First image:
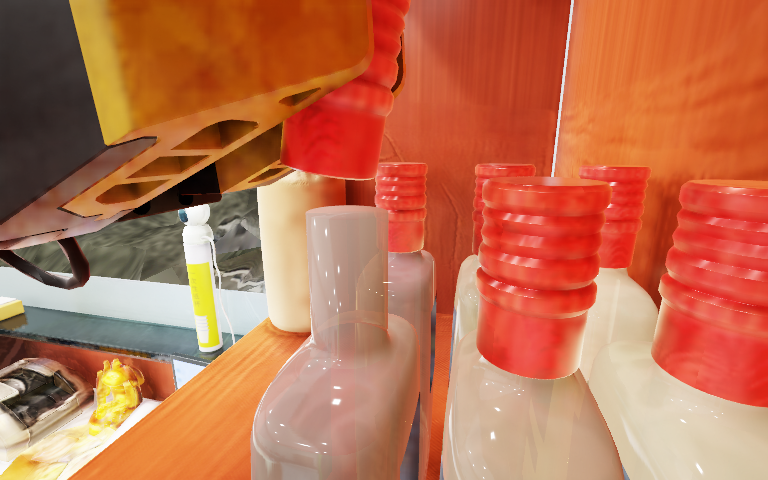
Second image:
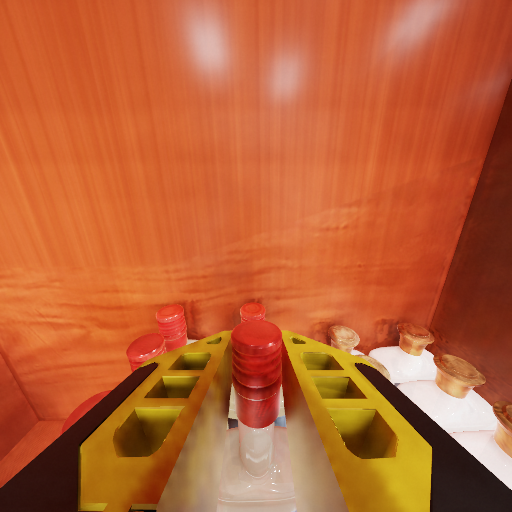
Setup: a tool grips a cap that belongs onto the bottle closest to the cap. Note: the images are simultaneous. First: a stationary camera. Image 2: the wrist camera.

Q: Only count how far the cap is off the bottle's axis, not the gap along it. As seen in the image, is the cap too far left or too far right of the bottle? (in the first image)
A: Too far left

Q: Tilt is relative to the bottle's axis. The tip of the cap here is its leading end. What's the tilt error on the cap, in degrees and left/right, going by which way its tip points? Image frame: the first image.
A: 10° left

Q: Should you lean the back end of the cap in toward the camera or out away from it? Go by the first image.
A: away

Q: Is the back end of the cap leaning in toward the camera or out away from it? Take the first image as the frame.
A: toward

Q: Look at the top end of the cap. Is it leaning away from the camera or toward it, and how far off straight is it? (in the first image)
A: Toward the camera, 5 degrees
